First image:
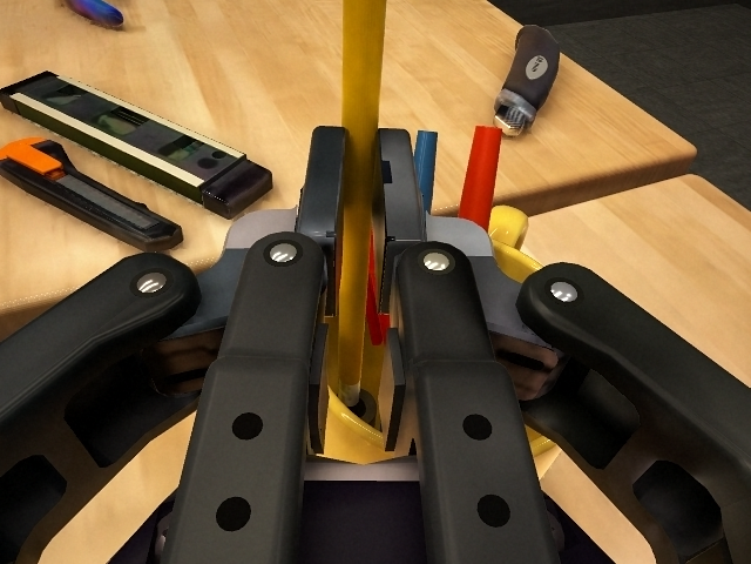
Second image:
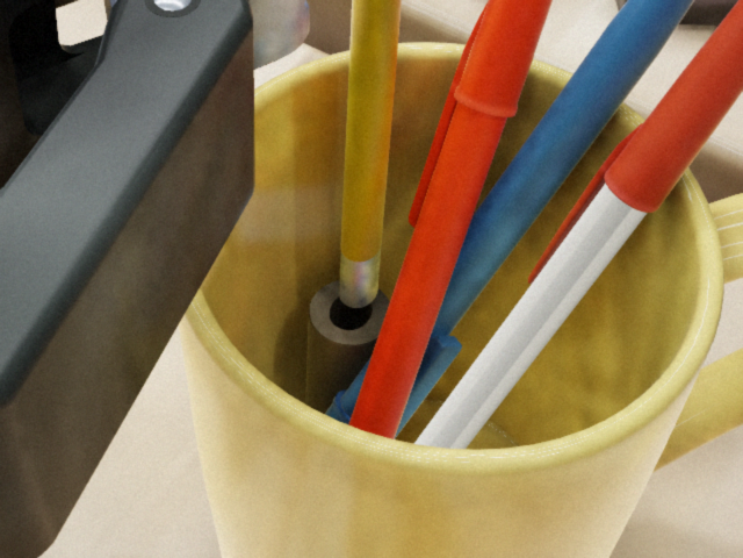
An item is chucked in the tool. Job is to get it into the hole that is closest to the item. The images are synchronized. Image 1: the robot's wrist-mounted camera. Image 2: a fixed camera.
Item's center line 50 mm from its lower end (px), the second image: (369,106)
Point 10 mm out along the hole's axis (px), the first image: (355,391)
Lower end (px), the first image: (348,397)
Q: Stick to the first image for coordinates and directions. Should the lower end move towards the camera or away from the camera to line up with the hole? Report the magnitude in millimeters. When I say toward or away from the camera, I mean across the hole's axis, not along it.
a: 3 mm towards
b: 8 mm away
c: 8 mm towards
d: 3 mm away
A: a
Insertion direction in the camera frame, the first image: [-0.07, 0.69, 0.72]
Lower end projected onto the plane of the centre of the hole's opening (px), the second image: (357,297)
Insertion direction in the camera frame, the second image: [-0.06, 0.63, 0.77]
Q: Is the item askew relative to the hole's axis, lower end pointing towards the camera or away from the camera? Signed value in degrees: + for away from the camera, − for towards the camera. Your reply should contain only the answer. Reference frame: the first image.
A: 1
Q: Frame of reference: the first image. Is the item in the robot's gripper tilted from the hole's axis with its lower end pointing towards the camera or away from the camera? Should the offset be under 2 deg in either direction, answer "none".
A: none
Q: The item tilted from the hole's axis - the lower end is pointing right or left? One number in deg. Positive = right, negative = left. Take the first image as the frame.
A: 1
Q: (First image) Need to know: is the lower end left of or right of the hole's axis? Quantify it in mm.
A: Left, 2 mm
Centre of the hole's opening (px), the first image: (354,406)
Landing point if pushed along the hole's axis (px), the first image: (348,398)
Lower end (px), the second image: (358,294)
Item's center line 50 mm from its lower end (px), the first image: (352,307)
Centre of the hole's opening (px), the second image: (350,311)
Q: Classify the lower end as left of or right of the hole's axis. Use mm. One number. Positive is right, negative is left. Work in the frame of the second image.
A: 1
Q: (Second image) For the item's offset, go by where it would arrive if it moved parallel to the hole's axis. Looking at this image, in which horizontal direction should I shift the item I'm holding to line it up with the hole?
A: To the left.
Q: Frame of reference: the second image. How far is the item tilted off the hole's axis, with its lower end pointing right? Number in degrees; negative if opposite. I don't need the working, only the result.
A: 1
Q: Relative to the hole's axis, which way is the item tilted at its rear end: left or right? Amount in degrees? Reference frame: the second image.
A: Left, 1 deg
